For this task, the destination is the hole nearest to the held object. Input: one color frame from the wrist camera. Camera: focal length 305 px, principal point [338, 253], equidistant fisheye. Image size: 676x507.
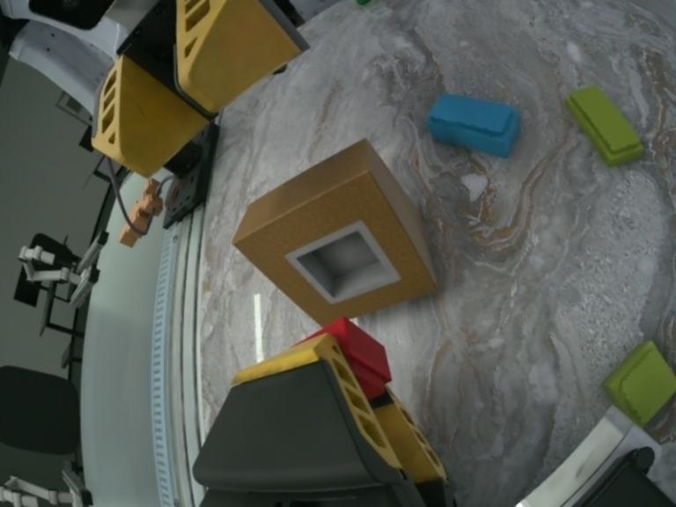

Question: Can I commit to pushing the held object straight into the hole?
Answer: No. Tilt the held object's tail end 7 deg left and 6 deg to the far side, pivoting on its leading end. Roll it 7 deg clockwise, as seen from its tail end. Move the held object 14.4 mm to the near side. Then push it straight in.
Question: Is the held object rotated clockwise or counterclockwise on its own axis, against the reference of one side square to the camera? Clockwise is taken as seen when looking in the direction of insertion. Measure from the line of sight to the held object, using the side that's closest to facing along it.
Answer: Counterclockwise
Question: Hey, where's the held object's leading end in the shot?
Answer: [338, 347]
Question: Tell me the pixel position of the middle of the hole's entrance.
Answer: [344, 268]
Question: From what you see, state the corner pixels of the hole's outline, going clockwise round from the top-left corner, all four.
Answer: [295, 258], [357, 230], [391, 277], [333, 298]
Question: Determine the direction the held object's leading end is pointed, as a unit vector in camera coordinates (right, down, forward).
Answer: [-0.08, -0.59, 0.81]
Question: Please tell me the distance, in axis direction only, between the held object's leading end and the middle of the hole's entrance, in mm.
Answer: 37.7 mm
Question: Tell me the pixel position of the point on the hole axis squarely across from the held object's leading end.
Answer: [341, 331]
